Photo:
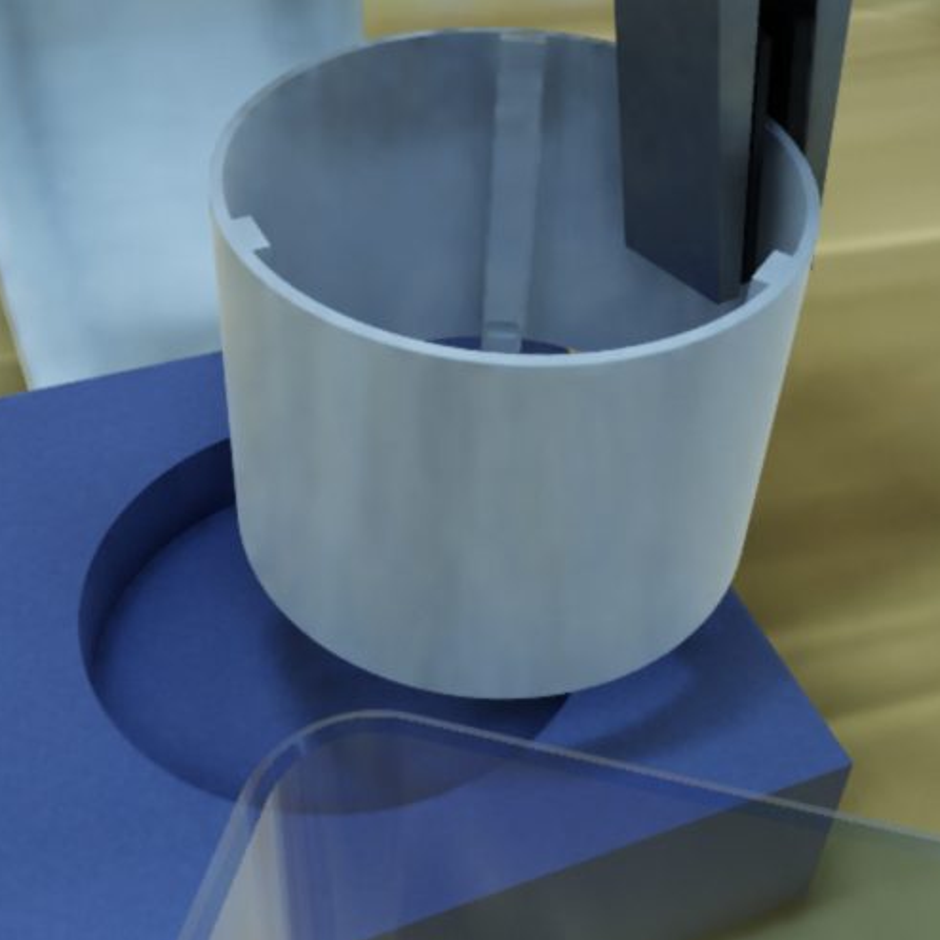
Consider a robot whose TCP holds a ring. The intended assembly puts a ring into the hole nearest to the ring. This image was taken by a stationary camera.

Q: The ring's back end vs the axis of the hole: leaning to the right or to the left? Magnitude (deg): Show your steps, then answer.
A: Lower end at (492, 488)
50 mm back along its center line: (510, 240)
If it were straight, that would be at (508, 238)
The difference has a component of 1.9 px to the right
At about 7.04 px/mm, that's 1.9 / 7.04 = 0.3 mm
Its back end leans asin(0.3 / 50) = 0° that way
=> 0°
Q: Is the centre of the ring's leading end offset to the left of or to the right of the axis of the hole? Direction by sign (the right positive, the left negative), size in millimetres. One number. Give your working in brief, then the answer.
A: Lower end at (492, 488), hole at (342, 586)
Gap along the axis ≈ 15.3 mm
Pushed straight in, it lands at (488, 552)
Its miss has a component of 145.7 px to the right
Scale that way ≈ 5.95 px/mm
Offset = 145.7 / 5.95 = 24.5 mm
=> 24.5
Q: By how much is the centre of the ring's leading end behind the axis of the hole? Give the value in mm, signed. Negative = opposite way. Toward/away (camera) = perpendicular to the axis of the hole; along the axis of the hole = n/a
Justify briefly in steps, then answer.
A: Lower end at (492, 488), hole at (342, 586)
Gap along the axis ≈ 15.3 mm
Pushed straight in, it lands at (488, 552)
Its miss has a component of 35.4 px away from the viewer
Scale that way ≈ 4.51 px/mm
Offset = 35.4 / 4.51 = 7.8 mm
=> 7.8
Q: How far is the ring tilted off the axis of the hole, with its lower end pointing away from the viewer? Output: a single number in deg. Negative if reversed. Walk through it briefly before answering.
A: Lower end at (492, 488)
50 mm back along its center line: (510, 240)
If it were straight, that would be at (508, 238)
The difference has a component of 1.8 px toward the viewer
At about 4.07 px/mm, that's 1.8 / 4.07 = 0.4 mm
Its back end leans asin(0.4 / 50) = 0° that way
=> 0
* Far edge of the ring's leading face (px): (486, 329)
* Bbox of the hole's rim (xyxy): [80, 415, 595, 814]
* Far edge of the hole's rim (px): (354, 414)
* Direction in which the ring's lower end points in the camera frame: [-0.06, 0.77, 0.63]
